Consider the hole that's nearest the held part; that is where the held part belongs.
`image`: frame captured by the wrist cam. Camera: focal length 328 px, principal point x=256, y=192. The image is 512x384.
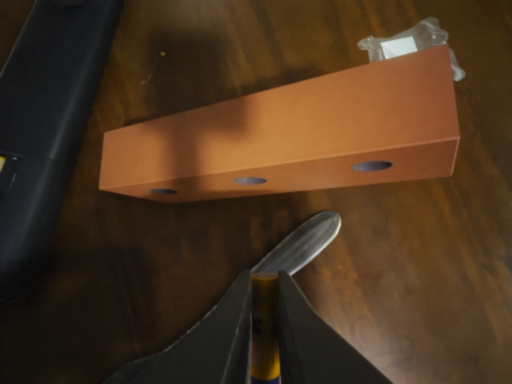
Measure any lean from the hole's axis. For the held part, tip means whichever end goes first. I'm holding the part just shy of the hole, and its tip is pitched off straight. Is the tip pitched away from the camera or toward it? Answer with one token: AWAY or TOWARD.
TOWARD

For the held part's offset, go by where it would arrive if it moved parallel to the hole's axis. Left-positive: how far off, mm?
-5 mm

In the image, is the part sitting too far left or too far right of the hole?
Right

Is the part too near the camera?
Yes

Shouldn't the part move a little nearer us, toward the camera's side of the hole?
No
